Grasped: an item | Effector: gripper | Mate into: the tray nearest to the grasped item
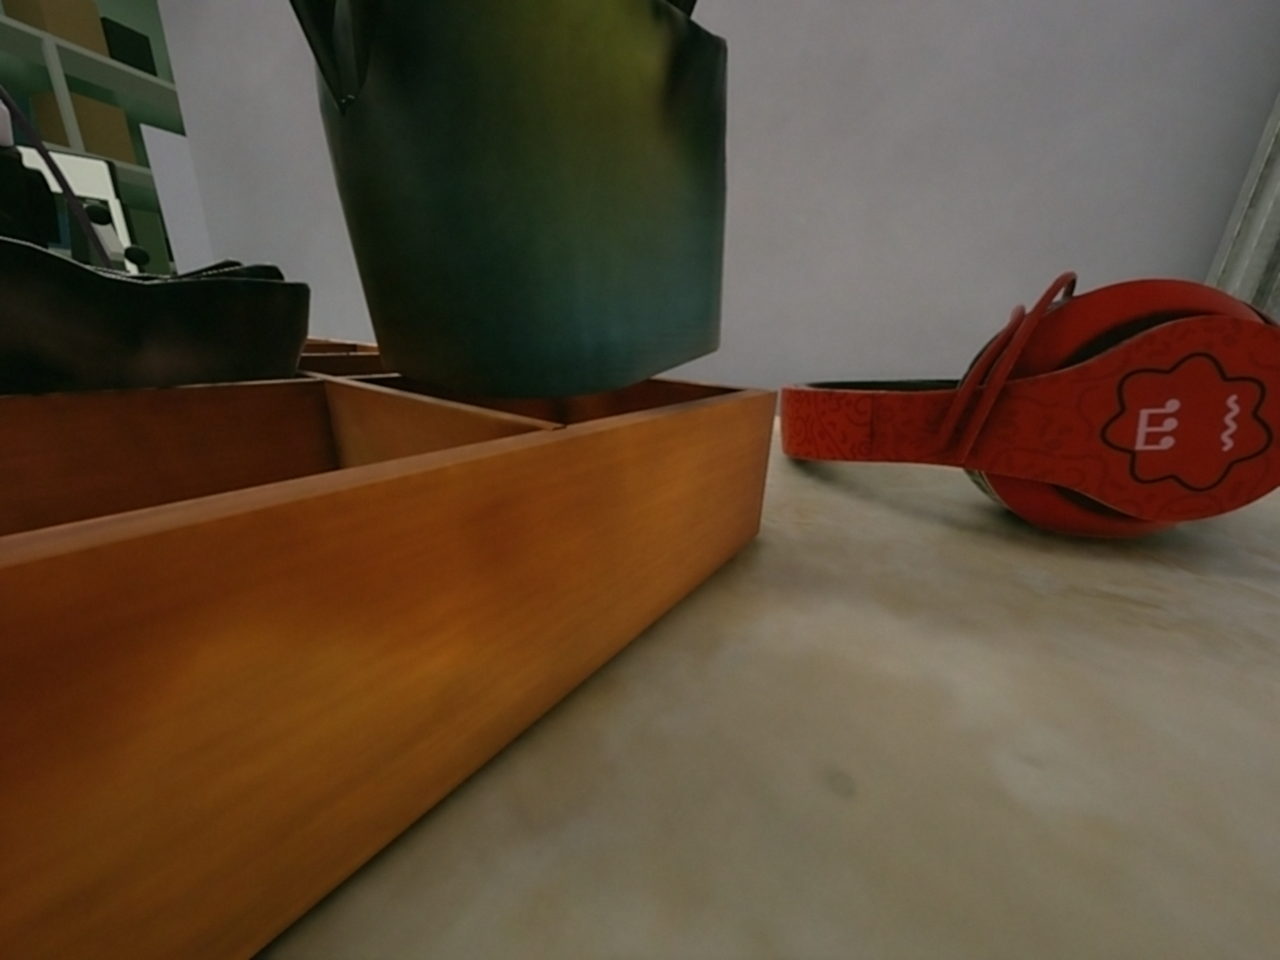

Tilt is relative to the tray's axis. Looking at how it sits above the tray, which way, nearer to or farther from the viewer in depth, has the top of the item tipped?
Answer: Toward the viewer
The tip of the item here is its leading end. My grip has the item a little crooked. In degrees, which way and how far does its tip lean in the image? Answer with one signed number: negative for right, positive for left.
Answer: -5°
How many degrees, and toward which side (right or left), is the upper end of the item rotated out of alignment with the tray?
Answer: 5° to the left
